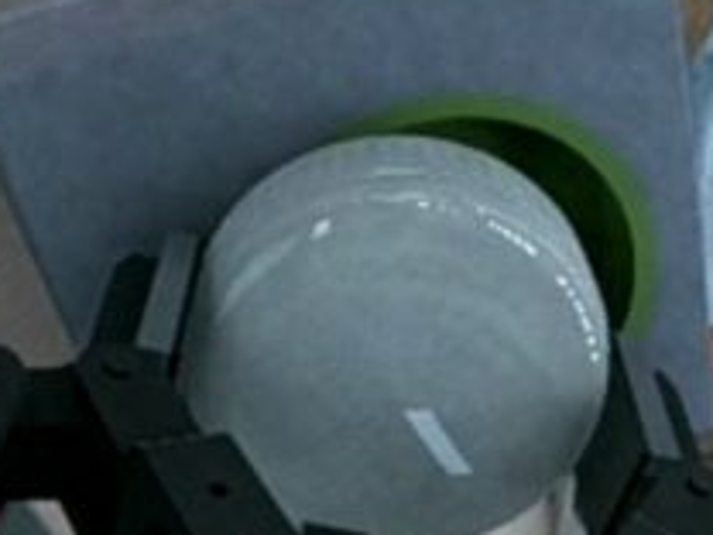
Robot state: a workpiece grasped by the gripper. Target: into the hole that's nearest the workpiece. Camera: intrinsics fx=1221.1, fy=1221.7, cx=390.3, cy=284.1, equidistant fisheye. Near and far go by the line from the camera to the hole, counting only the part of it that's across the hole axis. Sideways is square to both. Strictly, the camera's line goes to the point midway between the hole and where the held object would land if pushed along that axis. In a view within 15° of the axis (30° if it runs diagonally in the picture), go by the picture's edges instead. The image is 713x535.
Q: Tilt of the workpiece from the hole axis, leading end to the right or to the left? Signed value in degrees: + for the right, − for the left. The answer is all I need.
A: 8
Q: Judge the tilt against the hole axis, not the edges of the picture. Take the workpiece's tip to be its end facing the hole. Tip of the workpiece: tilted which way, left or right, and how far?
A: 8° to the right
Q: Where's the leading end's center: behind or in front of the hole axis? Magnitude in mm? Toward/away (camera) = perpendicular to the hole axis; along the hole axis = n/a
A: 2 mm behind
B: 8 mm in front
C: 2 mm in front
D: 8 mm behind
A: B
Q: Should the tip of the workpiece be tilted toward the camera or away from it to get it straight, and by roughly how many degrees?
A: Toward the camera, 6°
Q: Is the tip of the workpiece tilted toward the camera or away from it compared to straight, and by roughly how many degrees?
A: Away from the camera, 6°
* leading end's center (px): (394, 323)
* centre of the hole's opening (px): (448, 305)
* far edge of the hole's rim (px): (509, 445)
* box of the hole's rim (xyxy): [247, 117, 634, 465]
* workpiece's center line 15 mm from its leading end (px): (397, 367)
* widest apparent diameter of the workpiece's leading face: 398 px
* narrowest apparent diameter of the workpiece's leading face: 349 px
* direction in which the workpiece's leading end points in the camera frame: [-0.03, -0.45, 0.89]
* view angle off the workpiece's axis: 29°
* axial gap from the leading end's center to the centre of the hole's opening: 10 mm
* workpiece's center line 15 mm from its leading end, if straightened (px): (413, 370)
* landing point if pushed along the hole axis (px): (382, 295)
